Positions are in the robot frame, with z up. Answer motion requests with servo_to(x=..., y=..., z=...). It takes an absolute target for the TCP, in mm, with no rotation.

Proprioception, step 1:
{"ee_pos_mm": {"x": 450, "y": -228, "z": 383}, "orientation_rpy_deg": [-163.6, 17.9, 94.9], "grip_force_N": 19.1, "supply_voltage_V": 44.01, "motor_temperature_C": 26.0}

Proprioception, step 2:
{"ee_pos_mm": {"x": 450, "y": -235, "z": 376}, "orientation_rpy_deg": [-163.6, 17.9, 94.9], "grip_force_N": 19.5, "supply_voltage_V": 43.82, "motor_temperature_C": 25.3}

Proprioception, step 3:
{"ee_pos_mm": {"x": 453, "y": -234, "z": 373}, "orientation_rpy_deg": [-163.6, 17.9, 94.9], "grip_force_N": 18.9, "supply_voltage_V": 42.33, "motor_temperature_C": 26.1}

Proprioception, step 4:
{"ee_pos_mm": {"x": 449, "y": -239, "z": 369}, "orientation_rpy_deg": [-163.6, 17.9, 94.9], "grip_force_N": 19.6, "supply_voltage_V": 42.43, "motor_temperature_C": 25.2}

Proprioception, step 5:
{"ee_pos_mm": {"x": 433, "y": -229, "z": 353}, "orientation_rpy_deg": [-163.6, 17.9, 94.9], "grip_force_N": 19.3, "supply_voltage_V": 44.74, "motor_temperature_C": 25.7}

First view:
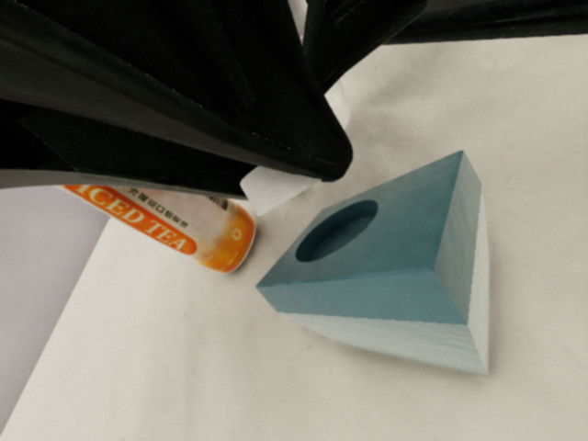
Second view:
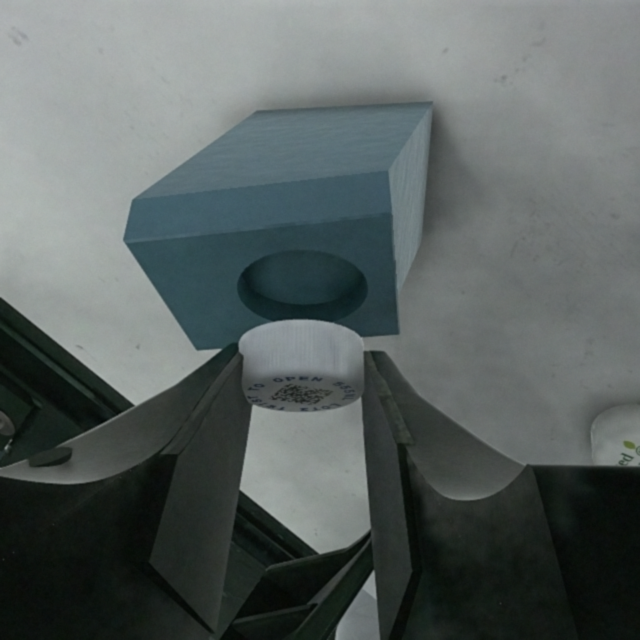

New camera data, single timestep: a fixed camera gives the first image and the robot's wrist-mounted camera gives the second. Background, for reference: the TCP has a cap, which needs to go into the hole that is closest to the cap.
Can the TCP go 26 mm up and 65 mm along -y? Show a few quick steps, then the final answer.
Now at {"x": 433, "y": -229, "z": 353}
Move by {"x": 0, "y": -65, "z": 26}
x: 433 + 0 = 433
y: -229 - 65 = -294
z: 353 + 26 = 379
Answer: servo_to(x=433, y=-294, z=379)
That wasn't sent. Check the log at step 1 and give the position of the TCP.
{"x": 450, "y": -228, "z": 383}
